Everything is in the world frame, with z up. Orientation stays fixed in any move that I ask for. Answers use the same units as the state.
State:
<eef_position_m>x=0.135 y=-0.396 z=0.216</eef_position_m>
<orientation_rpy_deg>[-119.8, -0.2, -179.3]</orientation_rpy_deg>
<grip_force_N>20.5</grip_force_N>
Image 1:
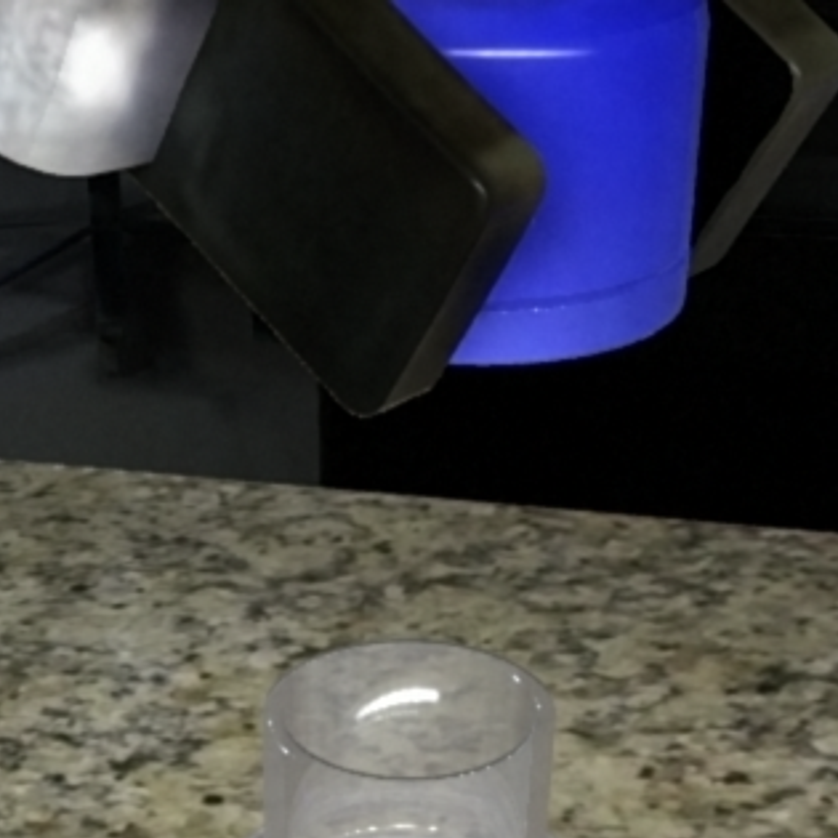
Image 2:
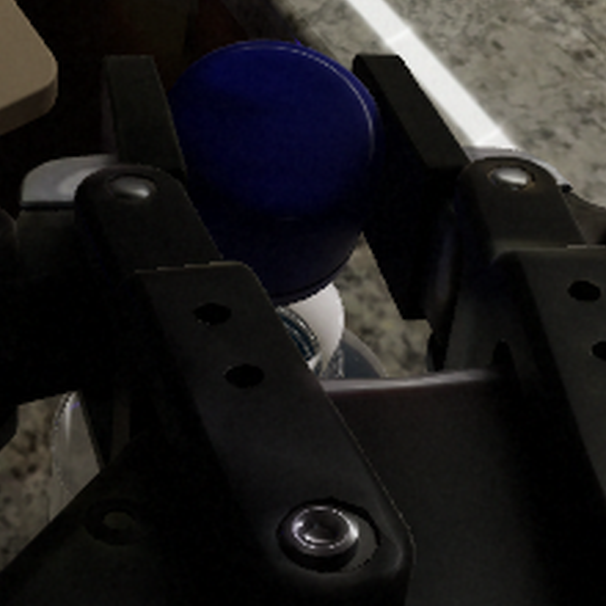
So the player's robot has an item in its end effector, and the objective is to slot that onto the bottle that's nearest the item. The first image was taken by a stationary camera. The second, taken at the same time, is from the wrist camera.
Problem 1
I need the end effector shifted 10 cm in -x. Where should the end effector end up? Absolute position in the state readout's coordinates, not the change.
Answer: x=0.035 y=-0.396 z=0.216
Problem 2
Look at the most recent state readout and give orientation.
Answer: [-119.8, -0.2, -179.3]
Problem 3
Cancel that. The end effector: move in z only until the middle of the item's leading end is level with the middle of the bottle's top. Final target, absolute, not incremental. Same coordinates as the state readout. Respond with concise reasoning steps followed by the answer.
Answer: Now at x=0.135 y=-0.396 z=0.216
Move by x=0.000 y=0.000 z=-0.034
x: 0.135 + 0.000 = 0.135
y: -0.396 + 0.000 = -0.396
z: 0.216 - 0.034 = 0.182
Answer: x=0.135 y=-0.396 z=0.182
